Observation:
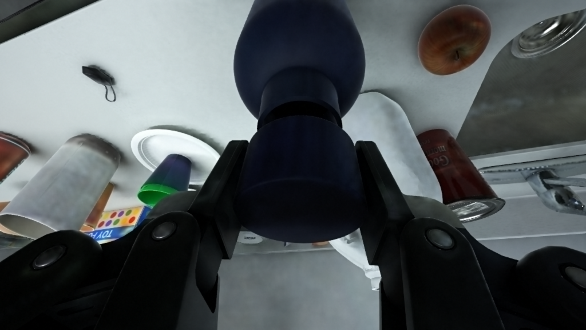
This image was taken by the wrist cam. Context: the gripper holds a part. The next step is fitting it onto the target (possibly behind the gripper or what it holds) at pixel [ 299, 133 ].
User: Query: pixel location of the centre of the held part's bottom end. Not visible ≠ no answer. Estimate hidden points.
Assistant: (300, 158)

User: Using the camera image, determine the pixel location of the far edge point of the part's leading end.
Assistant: (300, 189)

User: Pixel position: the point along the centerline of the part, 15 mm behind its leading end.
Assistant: (299, 189)

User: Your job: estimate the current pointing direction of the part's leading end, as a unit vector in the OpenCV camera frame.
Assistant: [0.04, -0.75, 0.66]

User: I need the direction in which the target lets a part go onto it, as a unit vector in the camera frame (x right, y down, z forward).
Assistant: [0.02, -0.79, 0.61]

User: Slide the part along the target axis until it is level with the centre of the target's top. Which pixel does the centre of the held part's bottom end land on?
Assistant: (300, 135)

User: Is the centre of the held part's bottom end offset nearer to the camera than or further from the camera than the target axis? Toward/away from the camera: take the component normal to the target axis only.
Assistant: further

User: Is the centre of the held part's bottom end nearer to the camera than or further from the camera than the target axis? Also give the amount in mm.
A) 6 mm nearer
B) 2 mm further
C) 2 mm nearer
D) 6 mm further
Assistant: B

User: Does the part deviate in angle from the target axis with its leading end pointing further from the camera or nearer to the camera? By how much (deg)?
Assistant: 4° further

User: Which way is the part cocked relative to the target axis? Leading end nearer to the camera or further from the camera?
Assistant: further

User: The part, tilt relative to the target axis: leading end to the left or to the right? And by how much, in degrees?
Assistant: 1° right

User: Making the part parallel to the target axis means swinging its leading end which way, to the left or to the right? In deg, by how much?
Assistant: 1° left
